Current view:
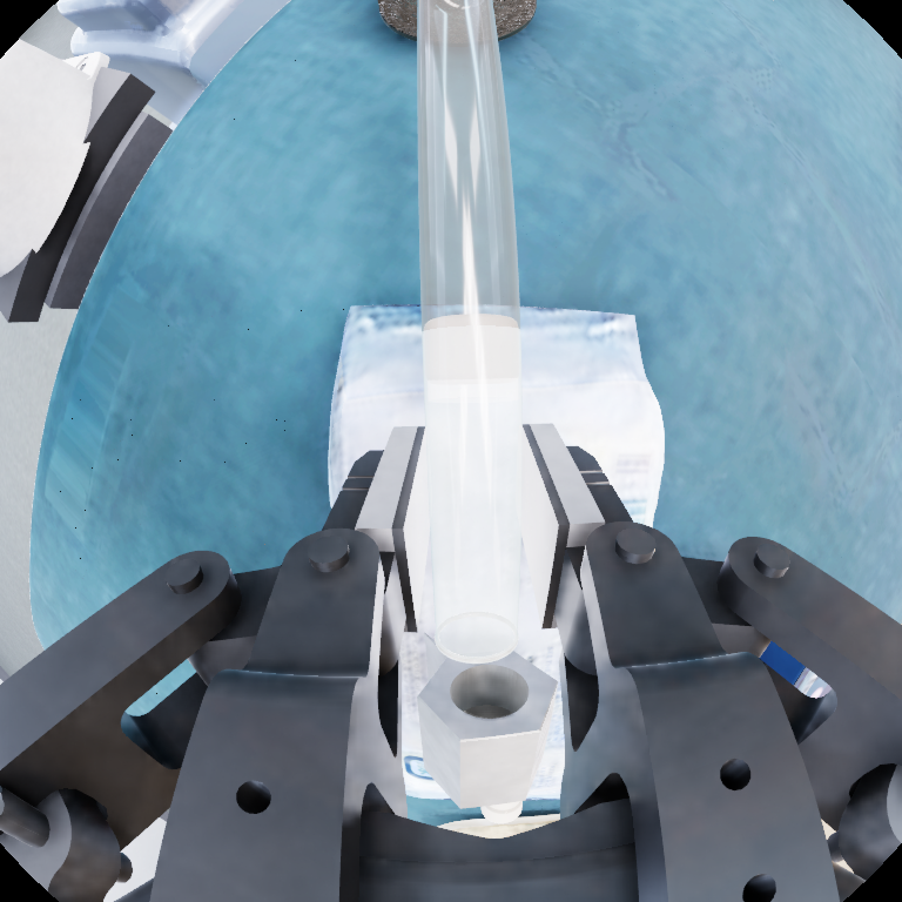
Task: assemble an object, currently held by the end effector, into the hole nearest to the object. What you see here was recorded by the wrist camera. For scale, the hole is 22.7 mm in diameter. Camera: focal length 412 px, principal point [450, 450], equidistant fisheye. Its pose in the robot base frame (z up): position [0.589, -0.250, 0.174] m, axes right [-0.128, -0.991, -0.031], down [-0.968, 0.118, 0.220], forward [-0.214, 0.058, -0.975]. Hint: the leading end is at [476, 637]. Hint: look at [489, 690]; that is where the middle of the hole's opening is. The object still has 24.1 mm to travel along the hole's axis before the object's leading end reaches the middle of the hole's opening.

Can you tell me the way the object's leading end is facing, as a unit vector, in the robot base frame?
[-0.99, 0.10, 0.03]
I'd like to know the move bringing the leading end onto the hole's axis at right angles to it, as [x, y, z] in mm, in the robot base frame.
[-0.5, -4.2, -4.8]
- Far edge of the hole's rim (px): [490, 664]
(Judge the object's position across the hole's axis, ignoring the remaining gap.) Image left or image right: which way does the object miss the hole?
Image left
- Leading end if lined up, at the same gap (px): [492, 626]
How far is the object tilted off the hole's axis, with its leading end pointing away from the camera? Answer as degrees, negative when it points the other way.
-2
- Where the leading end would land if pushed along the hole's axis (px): [475, 702]
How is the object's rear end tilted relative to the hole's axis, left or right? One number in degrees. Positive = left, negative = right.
+1
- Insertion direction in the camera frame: [0.02, 0.98, 0.22]
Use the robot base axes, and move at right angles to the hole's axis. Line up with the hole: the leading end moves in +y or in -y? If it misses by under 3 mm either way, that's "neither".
-y
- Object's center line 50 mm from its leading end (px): [474, 436]
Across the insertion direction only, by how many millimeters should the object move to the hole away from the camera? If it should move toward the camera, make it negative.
+5 mm
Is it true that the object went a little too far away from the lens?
No
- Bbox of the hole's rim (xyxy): [449, 664, 528, 718]
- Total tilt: 2°
